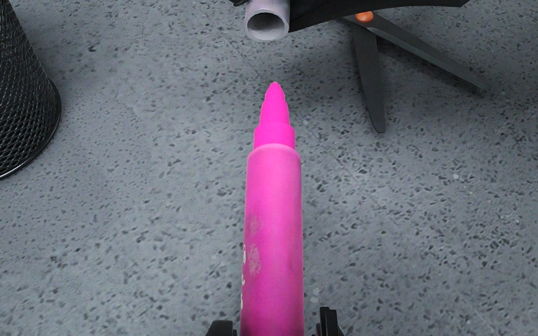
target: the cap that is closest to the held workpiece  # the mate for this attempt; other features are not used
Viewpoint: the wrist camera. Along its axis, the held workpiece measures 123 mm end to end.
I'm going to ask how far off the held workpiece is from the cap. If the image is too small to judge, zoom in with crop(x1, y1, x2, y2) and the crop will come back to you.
crop(170, 0, 400, 230)
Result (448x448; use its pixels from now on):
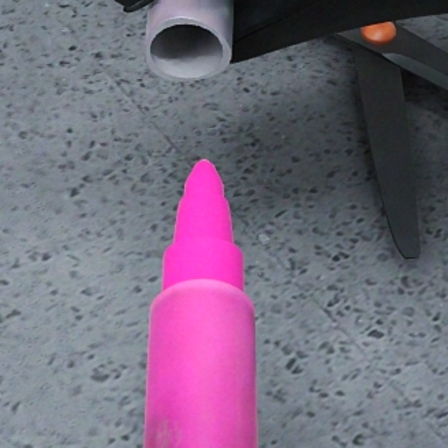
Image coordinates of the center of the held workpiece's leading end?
(204, 162)
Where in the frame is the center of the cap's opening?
(186, 51)
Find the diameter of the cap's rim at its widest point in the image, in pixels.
73 px
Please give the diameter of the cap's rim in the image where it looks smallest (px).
54 px
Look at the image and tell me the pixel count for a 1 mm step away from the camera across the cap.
4.3
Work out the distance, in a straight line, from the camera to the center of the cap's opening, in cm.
18.3 cm
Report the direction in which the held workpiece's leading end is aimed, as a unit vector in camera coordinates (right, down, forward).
[0.01, -0.89, 0.46]
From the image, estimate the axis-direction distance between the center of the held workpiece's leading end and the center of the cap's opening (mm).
28.3 mm
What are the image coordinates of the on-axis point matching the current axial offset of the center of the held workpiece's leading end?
(179, 182)
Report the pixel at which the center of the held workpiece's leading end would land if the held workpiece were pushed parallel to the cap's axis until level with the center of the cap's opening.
(209, 30)
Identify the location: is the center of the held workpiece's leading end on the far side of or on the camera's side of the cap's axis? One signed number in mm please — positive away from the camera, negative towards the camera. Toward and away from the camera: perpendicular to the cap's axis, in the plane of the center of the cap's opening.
-5.2
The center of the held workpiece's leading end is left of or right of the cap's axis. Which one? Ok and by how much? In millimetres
right, 3.7 mm
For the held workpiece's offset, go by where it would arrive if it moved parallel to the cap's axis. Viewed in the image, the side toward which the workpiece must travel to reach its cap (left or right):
Left
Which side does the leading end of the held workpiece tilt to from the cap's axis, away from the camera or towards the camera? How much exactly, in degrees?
towards, 3°
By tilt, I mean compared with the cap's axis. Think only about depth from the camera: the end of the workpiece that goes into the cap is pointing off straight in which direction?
Toward the camera
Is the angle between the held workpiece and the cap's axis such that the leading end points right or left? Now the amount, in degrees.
left, 1°
